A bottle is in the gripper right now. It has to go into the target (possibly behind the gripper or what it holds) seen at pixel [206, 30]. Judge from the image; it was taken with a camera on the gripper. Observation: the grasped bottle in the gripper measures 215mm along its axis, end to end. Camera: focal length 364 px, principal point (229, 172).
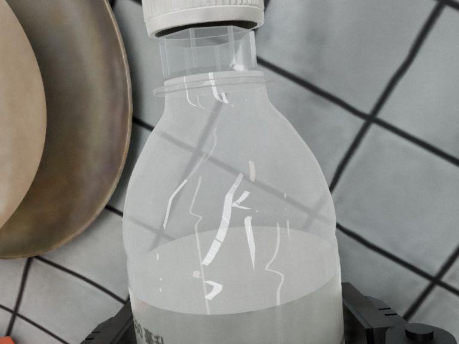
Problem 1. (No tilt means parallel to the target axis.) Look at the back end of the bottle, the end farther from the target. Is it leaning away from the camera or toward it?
Toward it
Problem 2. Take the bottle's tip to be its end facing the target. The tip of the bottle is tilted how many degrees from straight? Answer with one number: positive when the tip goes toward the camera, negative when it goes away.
-5.1°
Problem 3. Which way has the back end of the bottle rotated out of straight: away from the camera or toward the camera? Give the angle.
Toward the camera, 5.1°
